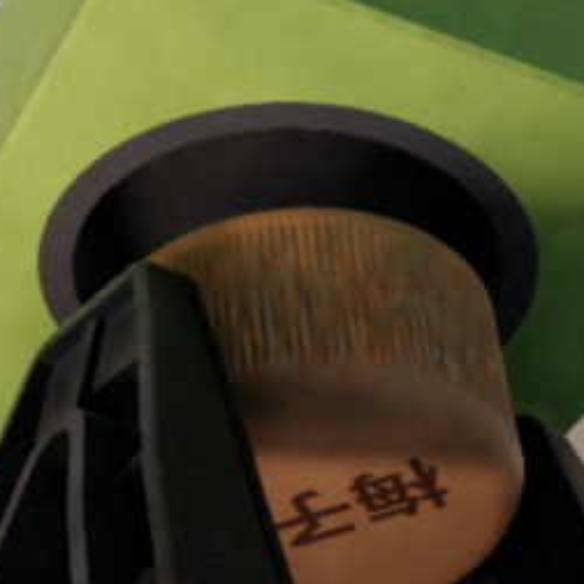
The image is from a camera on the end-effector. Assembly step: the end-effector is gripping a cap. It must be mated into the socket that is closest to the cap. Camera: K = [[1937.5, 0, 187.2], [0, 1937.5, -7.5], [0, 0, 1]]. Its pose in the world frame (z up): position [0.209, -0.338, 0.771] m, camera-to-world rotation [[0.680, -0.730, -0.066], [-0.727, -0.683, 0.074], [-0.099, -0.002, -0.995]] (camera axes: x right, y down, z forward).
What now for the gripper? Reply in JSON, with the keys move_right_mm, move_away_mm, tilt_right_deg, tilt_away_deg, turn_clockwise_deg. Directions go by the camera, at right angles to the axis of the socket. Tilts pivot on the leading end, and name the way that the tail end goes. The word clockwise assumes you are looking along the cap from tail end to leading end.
{"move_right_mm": -0.4, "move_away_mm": -0.6, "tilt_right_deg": -5, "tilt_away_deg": 2, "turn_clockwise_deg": 0}

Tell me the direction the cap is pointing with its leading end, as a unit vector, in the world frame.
[0.39, 0.53, -0.75]

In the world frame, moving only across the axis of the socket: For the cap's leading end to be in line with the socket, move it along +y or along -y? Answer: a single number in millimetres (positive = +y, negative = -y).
0.6

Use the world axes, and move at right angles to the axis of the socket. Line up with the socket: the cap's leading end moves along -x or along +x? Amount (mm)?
0.1 mm +x

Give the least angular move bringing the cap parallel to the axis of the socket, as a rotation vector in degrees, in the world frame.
[-1, -3, -3]

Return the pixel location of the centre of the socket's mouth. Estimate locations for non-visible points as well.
(286, 277)

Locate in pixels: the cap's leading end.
(292, 344)

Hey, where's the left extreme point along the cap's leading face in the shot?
(90, 358)

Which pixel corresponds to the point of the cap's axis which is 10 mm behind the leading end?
(305, 456)

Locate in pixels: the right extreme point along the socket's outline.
(503, 276)

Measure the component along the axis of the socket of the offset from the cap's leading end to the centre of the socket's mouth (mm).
5.9

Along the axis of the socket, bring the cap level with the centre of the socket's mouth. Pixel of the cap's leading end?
(291, 282)

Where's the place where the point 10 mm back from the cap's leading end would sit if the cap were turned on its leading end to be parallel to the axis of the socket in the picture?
(294, 458)

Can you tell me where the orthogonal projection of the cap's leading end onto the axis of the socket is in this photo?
(287, 339)
